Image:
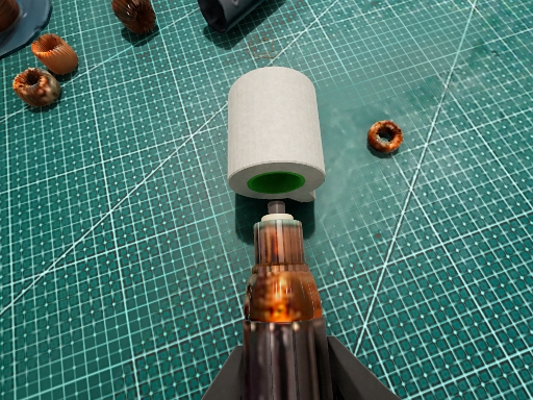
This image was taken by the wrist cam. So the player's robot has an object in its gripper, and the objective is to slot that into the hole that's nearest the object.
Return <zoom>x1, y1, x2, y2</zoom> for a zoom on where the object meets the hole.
<zoom>120, 80, 440, 400</zoom>
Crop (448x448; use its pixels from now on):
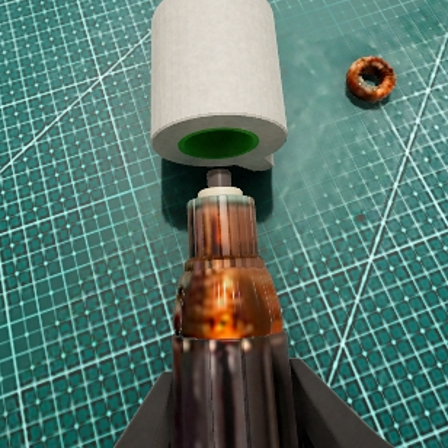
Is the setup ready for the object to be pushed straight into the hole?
No. Shift the object 3.0 mm toward the viewer. Then guide it straight in.
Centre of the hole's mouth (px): (218, 145)
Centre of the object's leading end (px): (218, 171)
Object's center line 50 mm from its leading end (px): (229, 360)
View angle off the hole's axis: 68°
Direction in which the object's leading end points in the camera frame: [-0.05, -0.96, 0.29]
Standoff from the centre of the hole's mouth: 7.2 mm
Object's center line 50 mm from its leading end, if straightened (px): (228, 361)
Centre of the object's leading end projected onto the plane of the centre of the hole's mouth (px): (217, 148)
